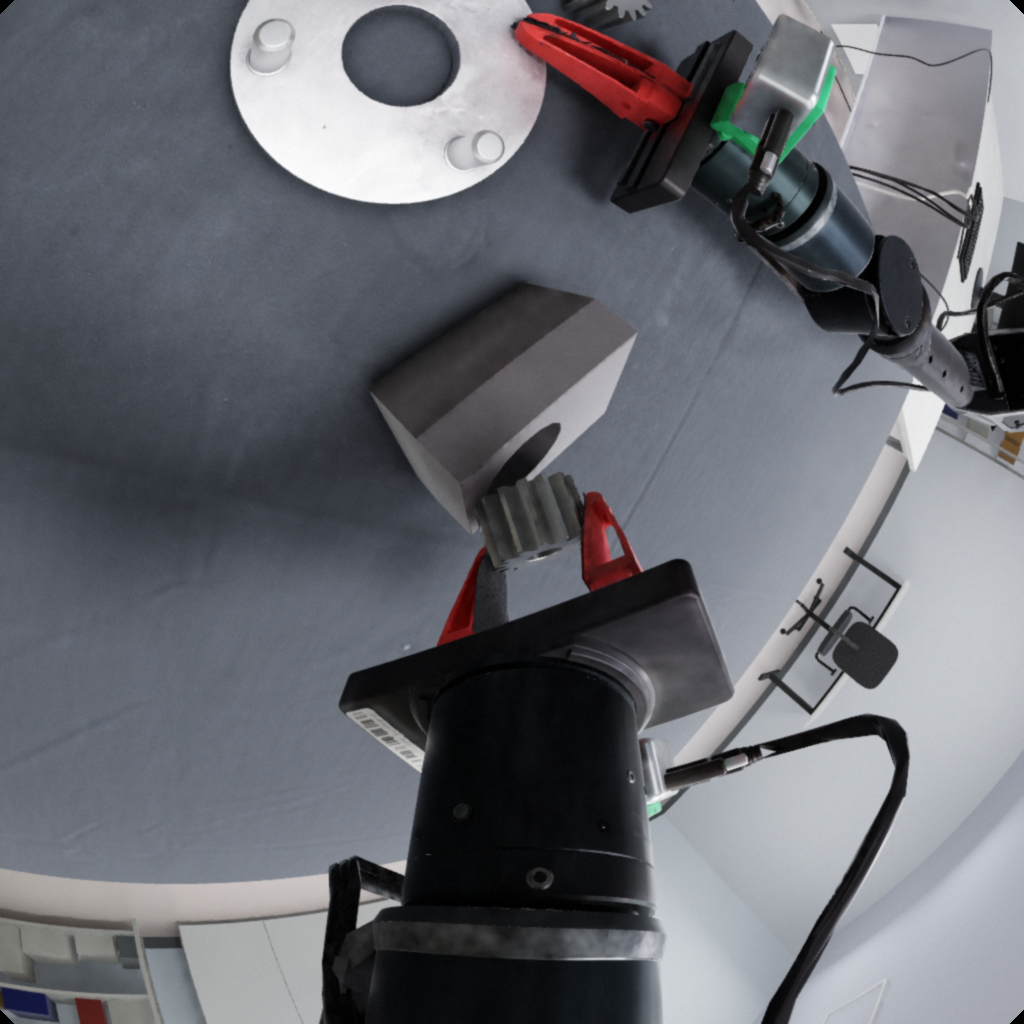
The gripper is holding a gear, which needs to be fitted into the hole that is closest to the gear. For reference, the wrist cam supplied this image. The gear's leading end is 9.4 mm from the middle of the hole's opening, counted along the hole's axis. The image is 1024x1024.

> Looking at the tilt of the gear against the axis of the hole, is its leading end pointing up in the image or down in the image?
Up
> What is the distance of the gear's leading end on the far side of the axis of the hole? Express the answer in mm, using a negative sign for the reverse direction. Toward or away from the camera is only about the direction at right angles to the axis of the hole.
-0.9
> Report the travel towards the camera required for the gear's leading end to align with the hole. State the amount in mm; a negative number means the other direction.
-0.9
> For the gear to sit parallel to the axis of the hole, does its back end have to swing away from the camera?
Yes
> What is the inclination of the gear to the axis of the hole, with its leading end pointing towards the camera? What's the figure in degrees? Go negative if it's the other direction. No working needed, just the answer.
-8
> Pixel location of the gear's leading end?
[523, 495]
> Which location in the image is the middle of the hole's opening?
[524, 462]
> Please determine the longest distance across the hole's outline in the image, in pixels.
105
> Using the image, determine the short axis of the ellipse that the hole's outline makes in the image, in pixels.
25
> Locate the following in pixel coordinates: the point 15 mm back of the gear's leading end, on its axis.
[535, 529]
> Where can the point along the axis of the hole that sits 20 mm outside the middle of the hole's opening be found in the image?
[559, 495]
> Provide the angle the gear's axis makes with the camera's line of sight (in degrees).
73
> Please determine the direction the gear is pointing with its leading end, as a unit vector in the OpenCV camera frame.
[-0.31, -0.91, 0.26]
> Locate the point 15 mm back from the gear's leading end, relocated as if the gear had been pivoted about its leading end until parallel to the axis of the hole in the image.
[549, 520]
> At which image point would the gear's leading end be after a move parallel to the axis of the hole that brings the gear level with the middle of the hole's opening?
[507, 479]
